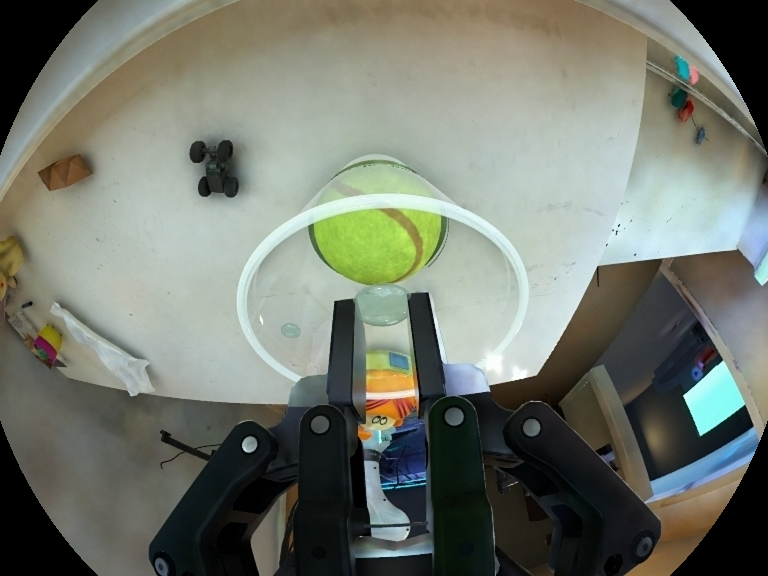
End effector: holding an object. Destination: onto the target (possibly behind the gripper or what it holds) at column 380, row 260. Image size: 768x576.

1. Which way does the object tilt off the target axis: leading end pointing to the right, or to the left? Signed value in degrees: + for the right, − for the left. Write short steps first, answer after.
Leading end at (382, 298)
10 mm back along its center line: (384, 323)
If it were straight, that would be at (384, 321)
The difference has a component of 0.4 px to the left
At about 3.14 px/mm, that's 0.4 / 3.14 = 0.1 mm
Its rear end leans asin(0.1 / 10) = 1° that way, so its leading end points to the right
So: 1

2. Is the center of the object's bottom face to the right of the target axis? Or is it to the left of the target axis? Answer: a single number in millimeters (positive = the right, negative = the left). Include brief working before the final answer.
Leading end at (382, 298), target at (380, 260)
Gap along the axis ≈ 26.1 mm
Pushed straight on, it lands at (379, 253)
Its miss has a component of 0.4 px to the left
Scale that way ≈ 2.41 px/mm
Offset = 0.4 / 2.41 = 0.2 mm
So: -0.2

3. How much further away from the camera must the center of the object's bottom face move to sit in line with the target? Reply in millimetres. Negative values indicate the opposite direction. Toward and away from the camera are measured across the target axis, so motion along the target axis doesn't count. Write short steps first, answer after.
Leading end at (382, 298), target at (380, 260)
Gap along the axis ≈ 26.1 mm
Pushed straight on, it lands at (379, 253)
Its miss has a component of 7.2 px nearer to the camera
Scale that way ≈ 1.92 px/mm
Offset = 7.2 / 1.92 = 3.8 mm
So: 3.8

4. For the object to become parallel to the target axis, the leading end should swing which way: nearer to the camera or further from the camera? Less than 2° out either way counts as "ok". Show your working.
If it were straight, the object would be seen about 45° from end-on
It's seen about 54° from end-on
Its rear end leans 54 - 45 = 9° further from the camera, so its leading end points nearer to the camera
So: further

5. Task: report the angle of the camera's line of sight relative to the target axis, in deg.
38

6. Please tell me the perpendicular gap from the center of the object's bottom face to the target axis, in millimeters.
3.7
